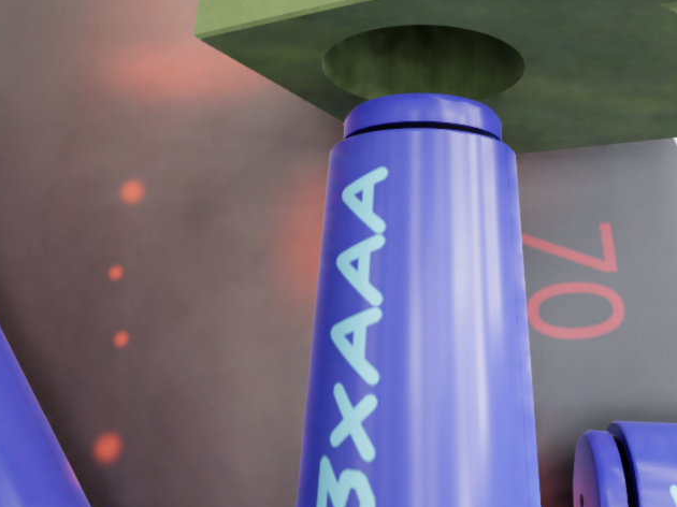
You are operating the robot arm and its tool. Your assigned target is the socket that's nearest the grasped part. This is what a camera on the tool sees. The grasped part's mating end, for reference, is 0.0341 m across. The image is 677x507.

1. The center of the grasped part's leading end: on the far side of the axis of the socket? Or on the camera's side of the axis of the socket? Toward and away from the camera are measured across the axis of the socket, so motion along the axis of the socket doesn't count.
Far side

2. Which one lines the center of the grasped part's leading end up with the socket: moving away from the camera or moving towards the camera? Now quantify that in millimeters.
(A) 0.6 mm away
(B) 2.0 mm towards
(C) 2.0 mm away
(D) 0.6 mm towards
B

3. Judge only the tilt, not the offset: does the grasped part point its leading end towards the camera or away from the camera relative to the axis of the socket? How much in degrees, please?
0°

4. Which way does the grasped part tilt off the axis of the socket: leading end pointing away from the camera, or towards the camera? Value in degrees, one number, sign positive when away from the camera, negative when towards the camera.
0

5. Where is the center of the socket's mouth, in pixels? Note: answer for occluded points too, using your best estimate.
(423, 71)

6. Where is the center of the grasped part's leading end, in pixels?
(423, 113)

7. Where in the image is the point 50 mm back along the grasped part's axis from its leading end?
(419, 421)

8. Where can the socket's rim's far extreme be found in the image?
(423, 106)

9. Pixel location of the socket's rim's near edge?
(424, 24)

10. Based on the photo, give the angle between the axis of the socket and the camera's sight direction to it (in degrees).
67°

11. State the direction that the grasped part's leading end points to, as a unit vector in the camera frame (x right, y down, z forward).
[0.01, -0.95, 0.31]

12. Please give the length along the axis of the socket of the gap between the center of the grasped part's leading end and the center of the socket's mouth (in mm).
7.2 mm

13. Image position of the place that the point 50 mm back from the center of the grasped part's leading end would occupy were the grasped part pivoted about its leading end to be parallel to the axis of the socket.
(419, 421)

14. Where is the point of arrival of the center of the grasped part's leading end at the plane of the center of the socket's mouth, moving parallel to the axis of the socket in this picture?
(423, 76)
